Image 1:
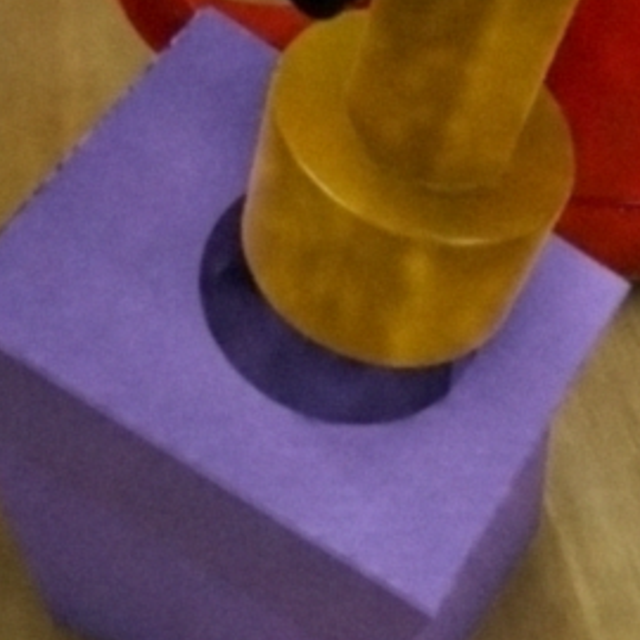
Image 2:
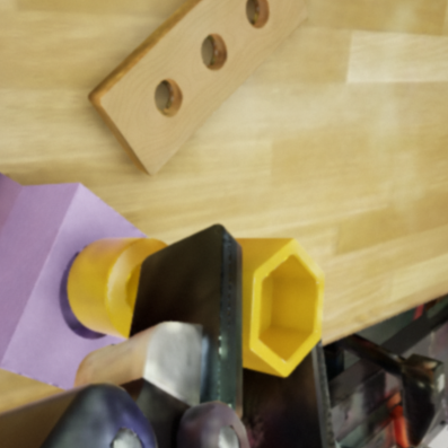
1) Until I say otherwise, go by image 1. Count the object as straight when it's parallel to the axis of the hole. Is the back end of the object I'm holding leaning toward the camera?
No.

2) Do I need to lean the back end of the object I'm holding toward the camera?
Yes.

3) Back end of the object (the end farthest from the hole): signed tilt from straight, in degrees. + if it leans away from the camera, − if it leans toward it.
9°

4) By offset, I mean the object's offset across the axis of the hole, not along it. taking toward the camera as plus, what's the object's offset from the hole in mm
-2.3 mm

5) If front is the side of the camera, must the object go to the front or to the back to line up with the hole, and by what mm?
To the front, 2.3 mm.

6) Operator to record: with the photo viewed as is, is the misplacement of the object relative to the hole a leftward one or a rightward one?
Rightward
